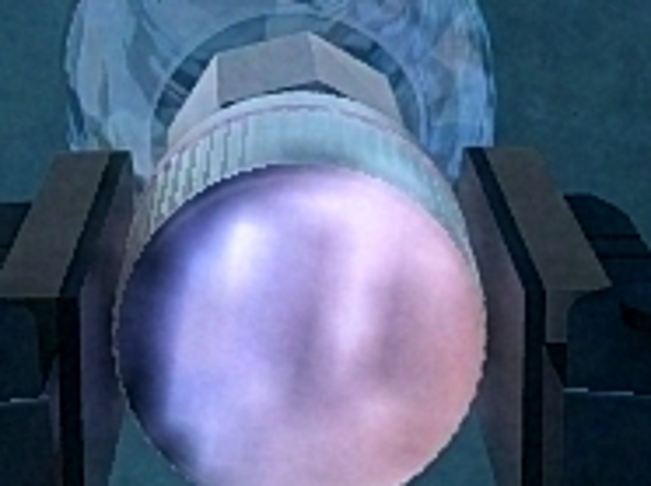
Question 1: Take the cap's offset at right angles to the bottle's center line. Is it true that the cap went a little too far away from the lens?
Yes
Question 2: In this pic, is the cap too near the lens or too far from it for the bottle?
Too far
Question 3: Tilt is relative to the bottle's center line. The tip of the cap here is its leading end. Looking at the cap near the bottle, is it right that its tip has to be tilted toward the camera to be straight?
Yes
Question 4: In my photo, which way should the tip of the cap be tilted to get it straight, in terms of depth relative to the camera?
Toward the camera
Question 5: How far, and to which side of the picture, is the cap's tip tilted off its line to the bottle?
2° to the right
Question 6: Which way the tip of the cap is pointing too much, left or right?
It points too much to the right.
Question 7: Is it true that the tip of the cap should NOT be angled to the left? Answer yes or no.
no
